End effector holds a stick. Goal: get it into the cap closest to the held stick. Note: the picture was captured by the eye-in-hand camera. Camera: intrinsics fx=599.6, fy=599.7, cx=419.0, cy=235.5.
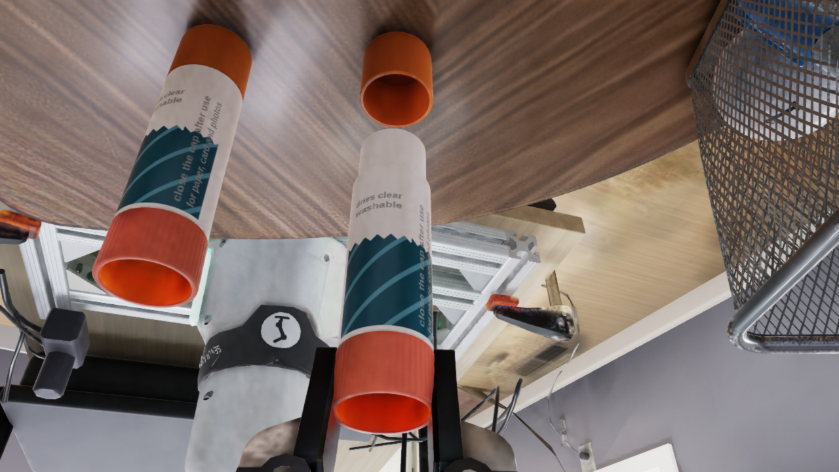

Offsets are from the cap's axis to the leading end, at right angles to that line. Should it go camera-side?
Yes.

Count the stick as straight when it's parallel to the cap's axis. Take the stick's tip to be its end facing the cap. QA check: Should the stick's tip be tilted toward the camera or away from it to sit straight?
The tip should be tilted 4° toward the camera.

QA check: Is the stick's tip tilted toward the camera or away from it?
The tip is tilted 4° away from the camera.

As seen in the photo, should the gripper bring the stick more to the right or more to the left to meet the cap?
It should bring it more to the right.
